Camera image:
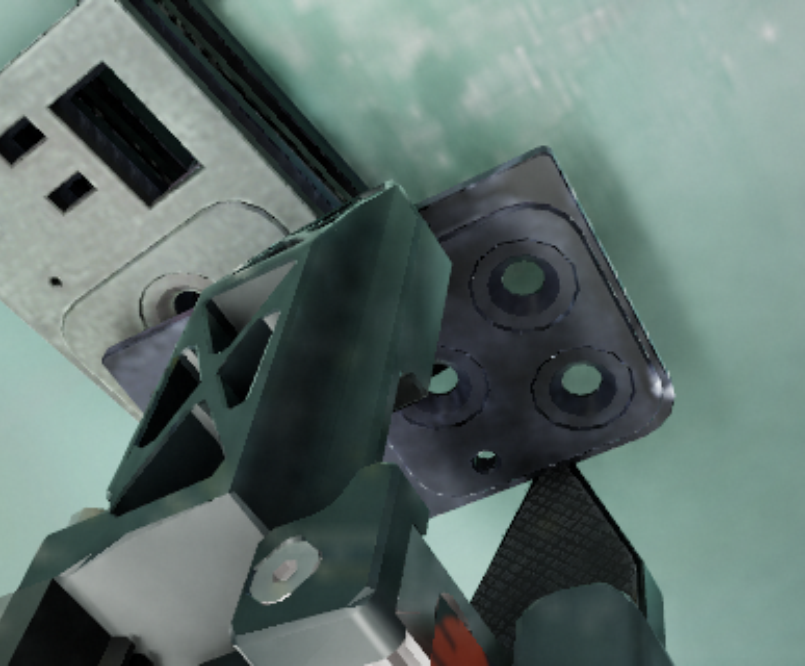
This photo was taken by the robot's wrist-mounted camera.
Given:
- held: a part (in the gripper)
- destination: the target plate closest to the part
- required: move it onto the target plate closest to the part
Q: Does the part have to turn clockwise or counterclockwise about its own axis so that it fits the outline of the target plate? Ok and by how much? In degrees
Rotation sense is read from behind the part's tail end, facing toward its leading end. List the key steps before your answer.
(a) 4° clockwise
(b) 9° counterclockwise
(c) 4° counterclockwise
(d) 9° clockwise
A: Across its leading end, its midline runs from [197, 466] to [623, 286]
Matched to the target plate, that would run from [221, 490] to [603, 254]
So it's rolled about 9° clockwise
Final answer: b

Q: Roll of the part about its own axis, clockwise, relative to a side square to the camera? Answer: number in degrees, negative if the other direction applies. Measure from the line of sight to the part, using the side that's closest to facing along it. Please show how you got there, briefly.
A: Across its leading end, its midline runs from [197, 466] to [623, 286]
Square to the camera, that would run from [152, 351] to [638, 410]
So it's rolled about 35° counterclockwise
Final answer: -35

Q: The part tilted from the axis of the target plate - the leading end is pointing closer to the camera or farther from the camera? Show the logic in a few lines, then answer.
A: If it were straight, the part would be seen about 38° from end-on
It's seen about 36° from end-on
Its tail end leans 38 - 36 = 2° closer to the camera, so its leading end points farther from the camera
Final answer: Farther

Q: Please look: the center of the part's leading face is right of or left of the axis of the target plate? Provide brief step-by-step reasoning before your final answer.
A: Leading end at [398, 381], target plate at [228, 356]
Gap along the axis ≈ 4.3 mm
Pushed straight on, it lands at [401, 364]
Its miss has a component of 168.3 px right
Scale that way ≈ 6.44 px/mm
Offset = 168.3 / 6.44 = 26.1 mm
Final answer: Right

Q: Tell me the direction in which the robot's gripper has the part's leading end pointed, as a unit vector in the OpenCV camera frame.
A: [0.02, -0.55, 0.84]

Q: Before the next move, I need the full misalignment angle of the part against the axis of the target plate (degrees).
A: 3°
